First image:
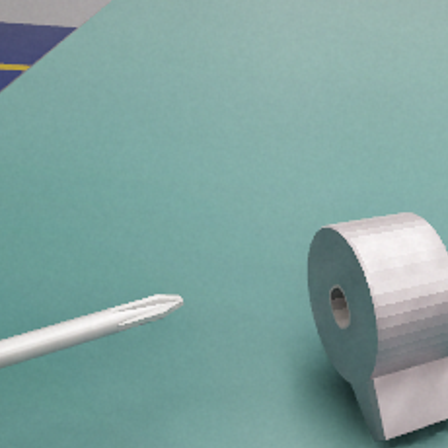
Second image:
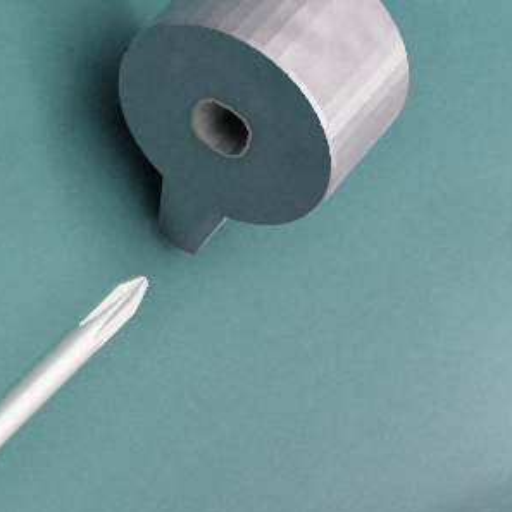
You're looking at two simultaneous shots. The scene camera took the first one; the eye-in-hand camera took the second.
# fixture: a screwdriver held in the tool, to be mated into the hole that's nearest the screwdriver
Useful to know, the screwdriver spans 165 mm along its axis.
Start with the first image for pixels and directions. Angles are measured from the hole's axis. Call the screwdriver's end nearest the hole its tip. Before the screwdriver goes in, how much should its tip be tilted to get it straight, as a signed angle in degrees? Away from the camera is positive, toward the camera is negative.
+3.5°
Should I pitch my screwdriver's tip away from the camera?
Yes.
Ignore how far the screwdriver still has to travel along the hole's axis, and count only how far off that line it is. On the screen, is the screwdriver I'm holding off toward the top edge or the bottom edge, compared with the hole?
top
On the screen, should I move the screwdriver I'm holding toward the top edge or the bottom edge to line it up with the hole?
bottom
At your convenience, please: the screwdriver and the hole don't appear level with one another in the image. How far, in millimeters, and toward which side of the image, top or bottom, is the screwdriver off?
Toward the top, 7 mm
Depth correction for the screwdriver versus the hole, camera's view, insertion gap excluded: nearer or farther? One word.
farther
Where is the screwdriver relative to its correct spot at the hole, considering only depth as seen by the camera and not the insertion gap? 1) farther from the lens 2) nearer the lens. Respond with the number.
2
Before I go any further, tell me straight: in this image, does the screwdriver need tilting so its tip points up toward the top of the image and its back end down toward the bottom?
No
